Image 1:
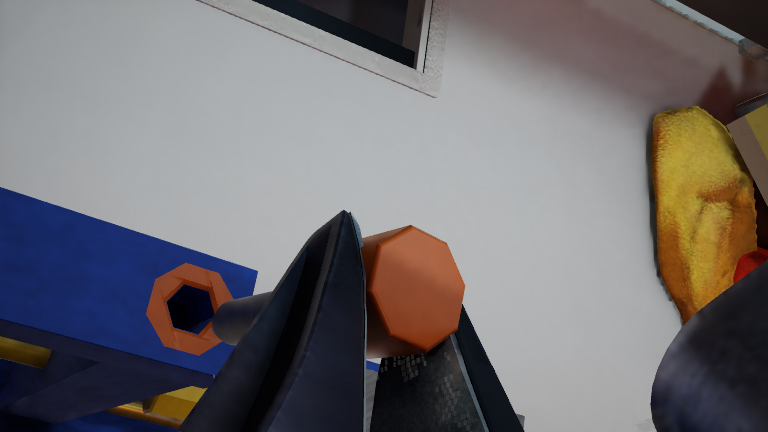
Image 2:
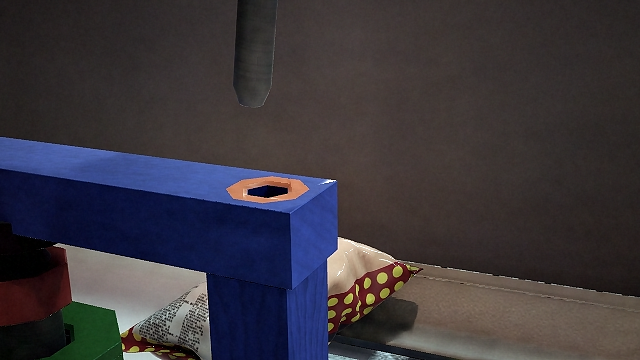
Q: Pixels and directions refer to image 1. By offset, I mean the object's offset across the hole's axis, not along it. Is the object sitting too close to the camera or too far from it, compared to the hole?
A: Too close
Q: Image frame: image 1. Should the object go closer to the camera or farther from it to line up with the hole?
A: Farther
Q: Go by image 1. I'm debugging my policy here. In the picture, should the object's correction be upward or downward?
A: Upward
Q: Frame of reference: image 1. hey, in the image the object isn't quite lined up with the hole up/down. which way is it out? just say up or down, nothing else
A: down
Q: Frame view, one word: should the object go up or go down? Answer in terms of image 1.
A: up
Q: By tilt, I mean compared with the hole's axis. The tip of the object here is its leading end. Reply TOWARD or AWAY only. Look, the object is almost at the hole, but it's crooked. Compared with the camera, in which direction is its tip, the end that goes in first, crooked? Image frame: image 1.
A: TOWARD
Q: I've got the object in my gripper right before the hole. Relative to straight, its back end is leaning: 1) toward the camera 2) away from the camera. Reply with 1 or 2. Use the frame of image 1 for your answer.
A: 2
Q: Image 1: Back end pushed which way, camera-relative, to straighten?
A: Toward the camera.
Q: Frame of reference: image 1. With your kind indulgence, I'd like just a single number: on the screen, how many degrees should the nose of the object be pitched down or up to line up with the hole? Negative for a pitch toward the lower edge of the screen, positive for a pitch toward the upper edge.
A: -6°
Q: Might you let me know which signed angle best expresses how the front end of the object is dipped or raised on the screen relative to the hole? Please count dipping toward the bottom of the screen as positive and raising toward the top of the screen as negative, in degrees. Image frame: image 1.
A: -6°
